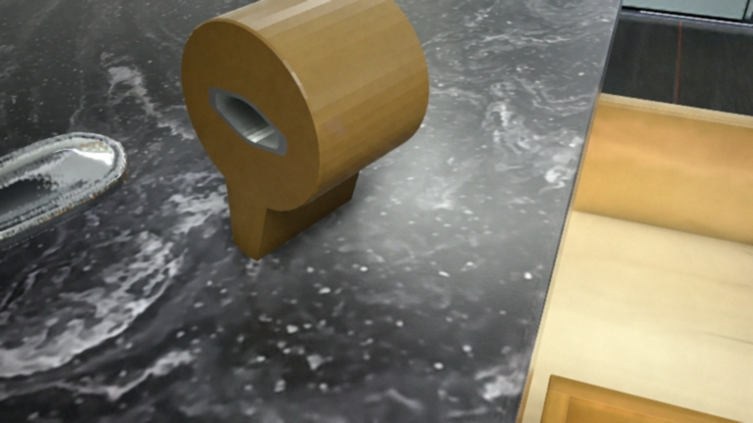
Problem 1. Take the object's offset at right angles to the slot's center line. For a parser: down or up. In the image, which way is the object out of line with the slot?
up
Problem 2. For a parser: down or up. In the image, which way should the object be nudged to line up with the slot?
down
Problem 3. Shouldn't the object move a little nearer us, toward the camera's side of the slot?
Yes
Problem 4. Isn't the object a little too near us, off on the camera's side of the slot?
No
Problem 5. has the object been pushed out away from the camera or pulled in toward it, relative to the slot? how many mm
pushed out away from the camera, 1.0 mm
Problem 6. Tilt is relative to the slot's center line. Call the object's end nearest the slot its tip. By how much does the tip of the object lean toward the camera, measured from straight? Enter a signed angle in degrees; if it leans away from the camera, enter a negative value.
1.6°
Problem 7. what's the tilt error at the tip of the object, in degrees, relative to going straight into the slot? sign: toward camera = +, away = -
+1.6°
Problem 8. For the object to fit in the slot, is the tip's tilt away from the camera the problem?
No
